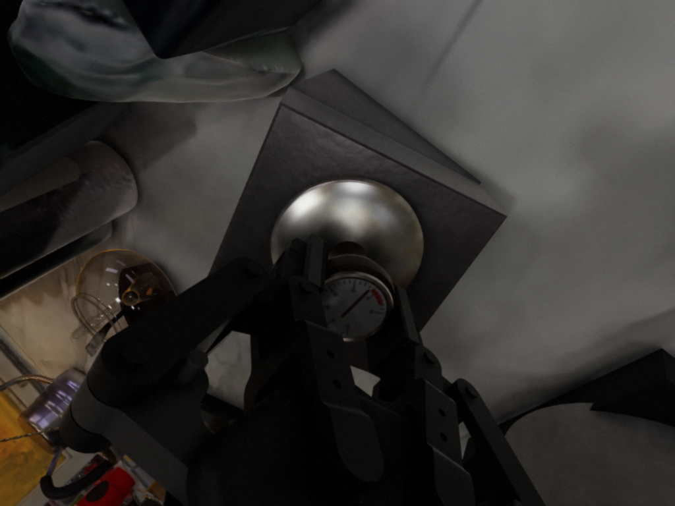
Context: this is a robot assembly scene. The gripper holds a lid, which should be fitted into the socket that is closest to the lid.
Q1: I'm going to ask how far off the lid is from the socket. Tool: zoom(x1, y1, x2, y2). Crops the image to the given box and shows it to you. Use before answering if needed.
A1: zoom(270, 110, 530, 370)
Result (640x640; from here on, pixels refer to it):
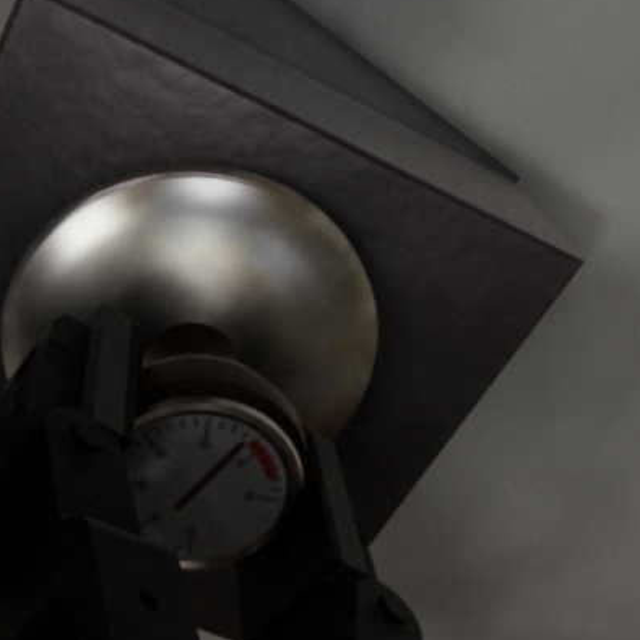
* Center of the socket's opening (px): (188, 357)
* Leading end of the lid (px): (189, 341)
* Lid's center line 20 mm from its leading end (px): (191, 396)
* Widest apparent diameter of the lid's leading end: 372 px
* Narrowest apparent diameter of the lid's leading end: 325 px
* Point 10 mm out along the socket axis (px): (189, 382)
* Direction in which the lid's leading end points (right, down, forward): [0.00, -0.49, 0.87]
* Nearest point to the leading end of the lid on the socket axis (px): (188, 364)
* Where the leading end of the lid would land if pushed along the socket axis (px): (188, 335)
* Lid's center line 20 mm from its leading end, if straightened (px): (192, 395)
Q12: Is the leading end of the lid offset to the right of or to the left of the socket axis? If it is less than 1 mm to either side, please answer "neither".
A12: neither
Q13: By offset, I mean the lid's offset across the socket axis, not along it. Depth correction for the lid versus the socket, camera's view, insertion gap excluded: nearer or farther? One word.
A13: farther
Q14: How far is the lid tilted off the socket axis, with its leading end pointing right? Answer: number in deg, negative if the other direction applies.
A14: 0
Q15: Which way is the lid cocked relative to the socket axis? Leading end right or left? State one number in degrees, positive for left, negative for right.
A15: 0
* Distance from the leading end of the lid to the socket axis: 5.0 mm
